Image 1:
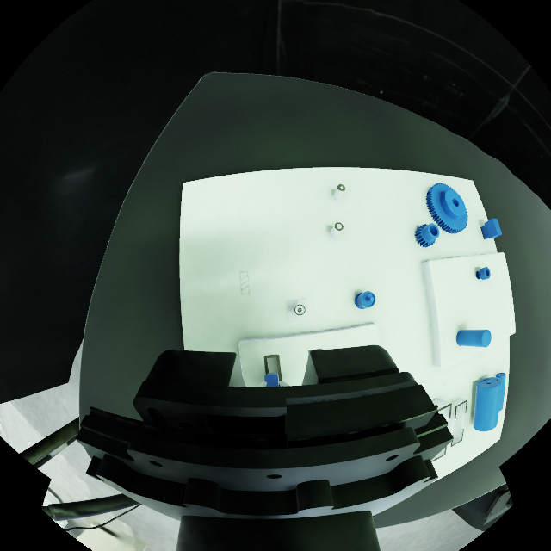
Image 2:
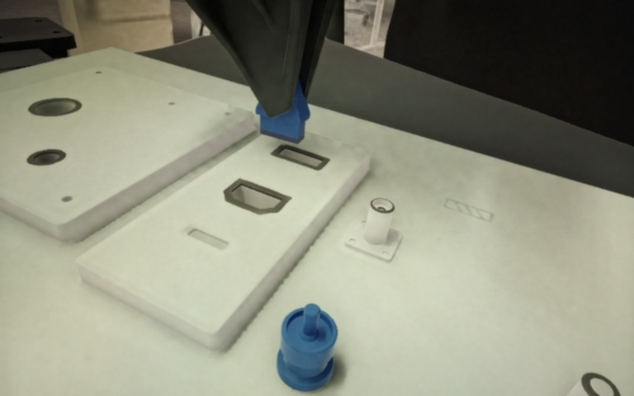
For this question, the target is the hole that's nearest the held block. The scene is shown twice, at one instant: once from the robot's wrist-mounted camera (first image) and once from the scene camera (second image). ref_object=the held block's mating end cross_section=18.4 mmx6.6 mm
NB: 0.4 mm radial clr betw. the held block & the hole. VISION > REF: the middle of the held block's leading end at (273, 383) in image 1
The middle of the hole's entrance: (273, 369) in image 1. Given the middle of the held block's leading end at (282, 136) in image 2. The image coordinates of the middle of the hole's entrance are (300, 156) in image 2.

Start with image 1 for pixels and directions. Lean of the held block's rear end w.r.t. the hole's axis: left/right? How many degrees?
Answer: 0°

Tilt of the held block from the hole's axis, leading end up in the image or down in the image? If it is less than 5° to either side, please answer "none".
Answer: none

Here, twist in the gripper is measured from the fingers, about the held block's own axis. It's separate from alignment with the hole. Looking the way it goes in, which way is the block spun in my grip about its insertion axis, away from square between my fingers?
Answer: Counterclockwise

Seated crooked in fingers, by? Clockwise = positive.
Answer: -7°

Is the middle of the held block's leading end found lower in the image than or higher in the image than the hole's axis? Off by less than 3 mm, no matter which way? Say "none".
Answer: Lower

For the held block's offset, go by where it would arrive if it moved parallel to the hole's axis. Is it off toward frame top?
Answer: No

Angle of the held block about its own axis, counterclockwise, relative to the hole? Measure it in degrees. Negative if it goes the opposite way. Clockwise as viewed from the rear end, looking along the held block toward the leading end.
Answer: +3

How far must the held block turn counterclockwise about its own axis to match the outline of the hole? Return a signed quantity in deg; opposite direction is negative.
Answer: -3
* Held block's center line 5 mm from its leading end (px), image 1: (273, 385)
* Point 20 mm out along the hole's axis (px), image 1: (272, 375)
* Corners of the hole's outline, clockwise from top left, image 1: (266, 358), (276, 357), (279, 380), (269, 381)
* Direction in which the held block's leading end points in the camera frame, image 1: [-0.01, 0.17, 0.99]
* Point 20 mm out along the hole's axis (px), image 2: (304, 114)
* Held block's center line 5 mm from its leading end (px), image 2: (282, 125)
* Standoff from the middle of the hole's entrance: 0.0065 m
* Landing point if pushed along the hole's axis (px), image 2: (281, 149)
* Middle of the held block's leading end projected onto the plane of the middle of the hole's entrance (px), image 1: (273, 381)
